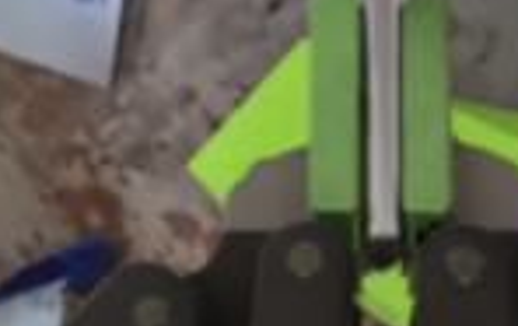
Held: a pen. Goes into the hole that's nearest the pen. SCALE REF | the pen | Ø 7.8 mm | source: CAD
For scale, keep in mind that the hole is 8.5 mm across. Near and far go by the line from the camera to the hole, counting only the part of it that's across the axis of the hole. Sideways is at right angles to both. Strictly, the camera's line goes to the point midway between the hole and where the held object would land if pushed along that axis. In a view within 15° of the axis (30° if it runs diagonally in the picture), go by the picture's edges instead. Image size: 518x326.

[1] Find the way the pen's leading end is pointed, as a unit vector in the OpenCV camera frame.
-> [0.11, 0.40, 0.91]

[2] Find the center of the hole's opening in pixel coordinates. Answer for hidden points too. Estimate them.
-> [382, 252]

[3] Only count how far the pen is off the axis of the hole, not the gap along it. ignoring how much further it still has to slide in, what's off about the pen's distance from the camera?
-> it's too far

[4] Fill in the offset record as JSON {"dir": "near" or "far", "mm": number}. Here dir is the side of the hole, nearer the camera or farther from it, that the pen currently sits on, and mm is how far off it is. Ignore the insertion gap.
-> {"dir": "far", "mm": 4.5}

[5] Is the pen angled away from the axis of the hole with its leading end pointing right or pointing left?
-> left

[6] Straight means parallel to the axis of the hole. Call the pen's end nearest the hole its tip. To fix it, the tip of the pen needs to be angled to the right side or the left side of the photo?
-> It needs to be angled to the right side.

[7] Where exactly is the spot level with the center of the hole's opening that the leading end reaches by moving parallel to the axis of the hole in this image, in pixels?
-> [390, 226]

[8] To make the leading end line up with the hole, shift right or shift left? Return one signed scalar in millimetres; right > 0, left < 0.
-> -4.7

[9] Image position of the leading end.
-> [388, 223]

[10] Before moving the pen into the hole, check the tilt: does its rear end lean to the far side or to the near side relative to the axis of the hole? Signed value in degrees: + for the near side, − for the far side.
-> +19

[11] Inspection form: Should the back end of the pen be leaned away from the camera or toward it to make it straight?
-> The back end should be leaned 19° away from the camera.

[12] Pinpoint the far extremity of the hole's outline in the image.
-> [373, 239]

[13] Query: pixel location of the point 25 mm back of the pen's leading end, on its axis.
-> [387, 172]
